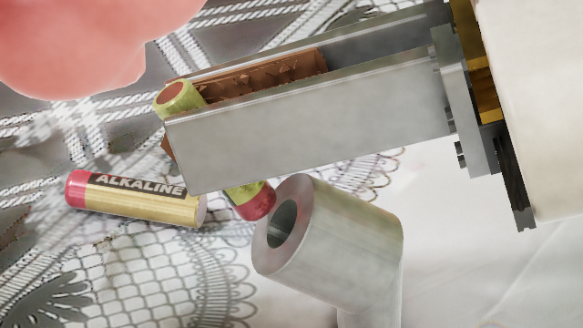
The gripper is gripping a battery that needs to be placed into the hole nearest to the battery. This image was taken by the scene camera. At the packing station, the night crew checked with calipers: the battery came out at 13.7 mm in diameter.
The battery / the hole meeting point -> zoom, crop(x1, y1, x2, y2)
crop(210, 170, 310, 270)
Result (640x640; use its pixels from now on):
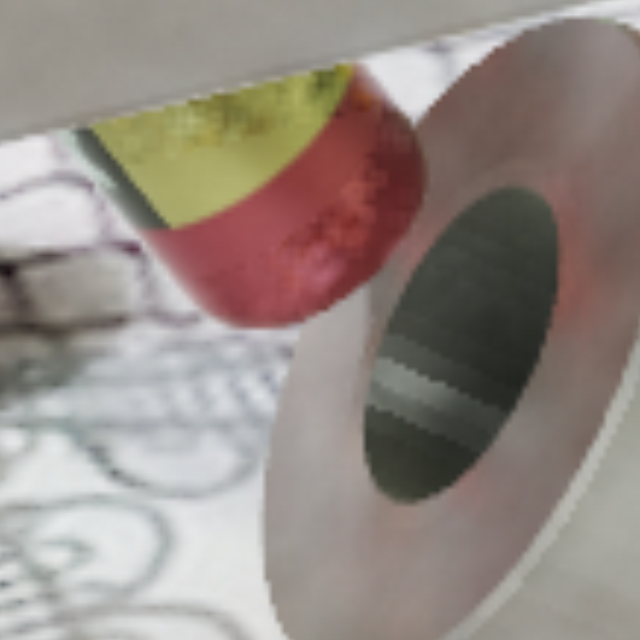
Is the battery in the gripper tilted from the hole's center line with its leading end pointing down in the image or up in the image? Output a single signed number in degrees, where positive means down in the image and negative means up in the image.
+24.4
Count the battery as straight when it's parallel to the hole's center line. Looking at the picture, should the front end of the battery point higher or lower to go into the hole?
higher
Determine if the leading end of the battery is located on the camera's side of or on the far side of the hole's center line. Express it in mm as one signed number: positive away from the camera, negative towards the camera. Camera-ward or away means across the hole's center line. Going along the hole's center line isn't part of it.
+1.9
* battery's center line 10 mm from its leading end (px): [223, 115]
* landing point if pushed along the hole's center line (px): [454, 314]
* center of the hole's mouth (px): [460, 344]
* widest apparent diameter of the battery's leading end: 248 px
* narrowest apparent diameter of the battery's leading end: 112 px
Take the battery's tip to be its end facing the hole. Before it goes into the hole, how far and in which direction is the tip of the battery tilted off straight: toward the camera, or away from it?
3.8° away from the camera
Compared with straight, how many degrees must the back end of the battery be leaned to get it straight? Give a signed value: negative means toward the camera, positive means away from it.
+3.8°
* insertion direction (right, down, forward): [0.81, 0.38, 0.44]
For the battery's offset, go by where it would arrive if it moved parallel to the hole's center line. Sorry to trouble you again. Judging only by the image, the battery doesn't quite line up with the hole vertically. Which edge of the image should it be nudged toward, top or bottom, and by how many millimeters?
Bottom, 1.2 mm
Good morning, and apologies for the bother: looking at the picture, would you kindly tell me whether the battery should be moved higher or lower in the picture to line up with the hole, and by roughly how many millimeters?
Lower, by 1.2 mm
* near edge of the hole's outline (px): [531, 375]
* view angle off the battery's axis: 63.2 degrees
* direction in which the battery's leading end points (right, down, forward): [0.55, 0.71, 0.44]
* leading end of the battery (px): [340, 262]
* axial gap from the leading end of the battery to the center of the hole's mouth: 6.7 mm
